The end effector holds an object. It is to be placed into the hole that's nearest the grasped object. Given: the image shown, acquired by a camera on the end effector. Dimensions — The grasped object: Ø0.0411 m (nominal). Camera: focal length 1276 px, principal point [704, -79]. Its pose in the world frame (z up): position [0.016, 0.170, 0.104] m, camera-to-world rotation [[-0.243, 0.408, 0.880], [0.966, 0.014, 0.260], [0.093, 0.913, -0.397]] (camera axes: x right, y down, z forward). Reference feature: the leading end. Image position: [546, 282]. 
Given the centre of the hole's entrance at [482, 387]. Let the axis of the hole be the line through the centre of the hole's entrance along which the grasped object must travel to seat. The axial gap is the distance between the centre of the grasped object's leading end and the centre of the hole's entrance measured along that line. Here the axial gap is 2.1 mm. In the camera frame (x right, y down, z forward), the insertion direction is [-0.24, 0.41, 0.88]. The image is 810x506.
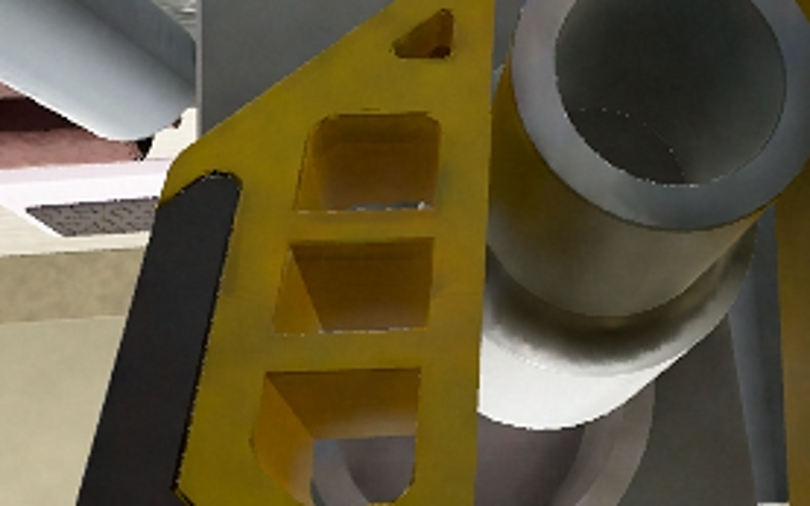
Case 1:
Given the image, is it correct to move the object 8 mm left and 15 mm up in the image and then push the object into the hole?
Not yet. That move goes the wrong way. Tilt the object's rear end 4.4° down in the image, pivoting on its leading end. Shift the object 8 mm left and 15 mm down in the image. Then push it straight in.

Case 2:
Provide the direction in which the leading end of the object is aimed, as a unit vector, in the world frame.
[1.00, -0.01, 0.08]

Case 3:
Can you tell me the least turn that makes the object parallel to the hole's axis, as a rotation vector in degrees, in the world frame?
[0, 4, 1]

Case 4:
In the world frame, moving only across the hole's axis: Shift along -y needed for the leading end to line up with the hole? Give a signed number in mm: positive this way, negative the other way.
+10

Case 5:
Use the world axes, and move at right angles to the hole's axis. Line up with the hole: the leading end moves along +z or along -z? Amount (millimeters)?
+z, 14 mm

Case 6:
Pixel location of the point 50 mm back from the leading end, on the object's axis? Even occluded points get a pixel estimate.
[606, 180]

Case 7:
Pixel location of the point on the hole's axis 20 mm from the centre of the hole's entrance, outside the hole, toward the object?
[496, 374]

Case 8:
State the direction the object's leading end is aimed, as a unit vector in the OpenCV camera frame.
[-0.24, 0.48, 0.84]

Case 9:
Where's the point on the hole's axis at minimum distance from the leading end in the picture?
[484, 386]

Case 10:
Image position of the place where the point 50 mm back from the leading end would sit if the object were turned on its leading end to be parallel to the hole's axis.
[604, 213]

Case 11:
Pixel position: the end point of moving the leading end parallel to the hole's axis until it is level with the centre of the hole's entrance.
[544, 284]
